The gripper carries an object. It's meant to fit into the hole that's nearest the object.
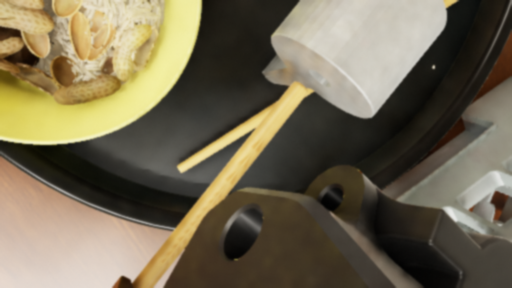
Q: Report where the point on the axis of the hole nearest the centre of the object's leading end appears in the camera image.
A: [310, 90]
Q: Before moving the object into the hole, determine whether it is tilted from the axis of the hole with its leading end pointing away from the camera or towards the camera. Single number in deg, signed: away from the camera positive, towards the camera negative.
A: 1
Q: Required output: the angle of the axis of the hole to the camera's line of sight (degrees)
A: 76°
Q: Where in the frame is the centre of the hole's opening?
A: [319, 78]
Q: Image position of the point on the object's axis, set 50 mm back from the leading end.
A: [222, 185]
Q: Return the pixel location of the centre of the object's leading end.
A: [301, 85]
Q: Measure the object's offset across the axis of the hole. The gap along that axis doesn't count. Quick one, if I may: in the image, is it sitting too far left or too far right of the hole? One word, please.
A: left
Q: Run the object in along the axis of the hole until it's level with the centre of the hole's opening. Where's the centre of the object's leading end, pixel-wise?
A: [310, 74]
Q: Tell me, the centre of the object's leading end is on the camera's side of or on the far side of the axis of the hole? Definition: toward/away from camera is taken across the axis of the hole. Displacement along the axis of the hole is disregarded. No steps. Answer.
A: far side
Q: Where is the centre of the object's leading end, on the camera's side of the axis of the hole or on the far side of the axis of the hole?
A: far side
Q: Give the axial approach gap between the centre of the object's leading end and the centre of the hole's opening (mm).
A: 6 mm
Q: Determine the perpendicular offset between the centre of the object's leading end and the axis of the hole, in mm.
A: 5 mm
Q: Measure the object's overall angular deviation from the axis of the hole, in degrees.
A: 1°
